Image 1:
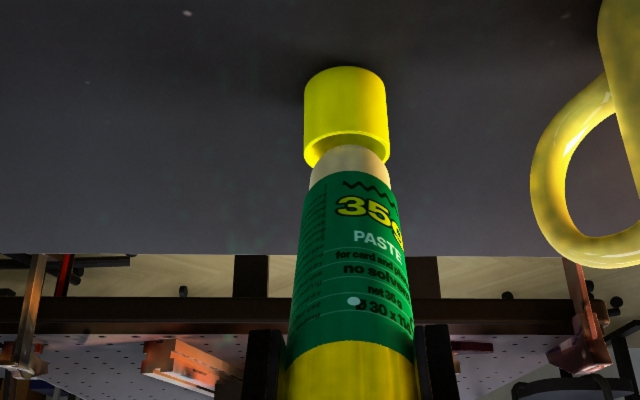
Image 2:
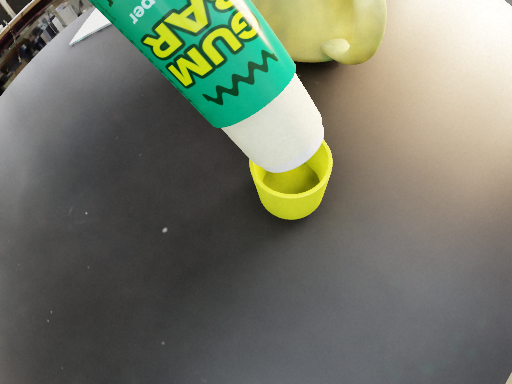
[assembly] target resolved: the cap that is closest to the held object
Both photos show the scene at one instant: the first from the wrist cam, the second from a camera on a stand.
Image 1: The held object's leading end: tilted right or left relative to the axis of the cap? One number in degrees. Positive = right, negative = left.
1
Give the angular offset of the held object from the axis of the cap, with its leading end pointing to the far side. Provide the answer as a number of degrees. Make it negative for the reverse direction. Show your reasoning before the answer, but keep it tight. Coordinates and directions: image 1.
If it were straight, the held object would be seen about 61° from end-on
It's seen about 29° from end-on
Its tail end leans 61 - 29 = 32° to the near side, so its leading end points to the far side
=> 32
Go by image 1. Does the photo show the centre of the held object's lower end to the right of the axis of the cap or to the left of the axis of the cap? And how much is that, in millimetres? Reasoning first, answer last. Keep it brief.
Leading end at (349, 175), cap at (346, 154)
Gap along the axis ≈ 8.6 mm
Pushed straight in, it lands at (348, 154)
Its miss has a component of 1.9 px right
Scale that way ≈ 2.82 px/mm
Offset = 1.9 / 2.82 = 0.7 mm
=> Right, 0.7 mm
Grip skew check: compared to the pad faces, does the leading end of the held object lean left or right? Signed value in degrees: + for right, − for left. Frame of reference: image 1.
0
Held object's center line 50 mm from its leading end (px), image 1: (350, 263)
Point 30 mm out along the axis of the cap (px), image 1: (349, 232)
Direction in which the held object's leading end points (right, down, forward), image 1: [0.04, -0.52, 0.85]
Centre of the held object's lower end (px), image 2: (291, 144)
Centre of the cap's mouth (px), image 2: (290, 158)
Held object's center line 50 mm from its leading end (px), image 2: (190, 19)
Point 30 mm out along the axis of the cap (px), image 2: (289, 102)
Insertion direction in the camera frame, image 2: [0.13, 0.38, 0.92]
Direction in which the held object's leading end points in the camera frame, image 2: [0.56, 0.55, 0.62]
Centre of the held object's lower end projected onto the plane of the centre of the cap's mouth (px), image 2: (291, 157)
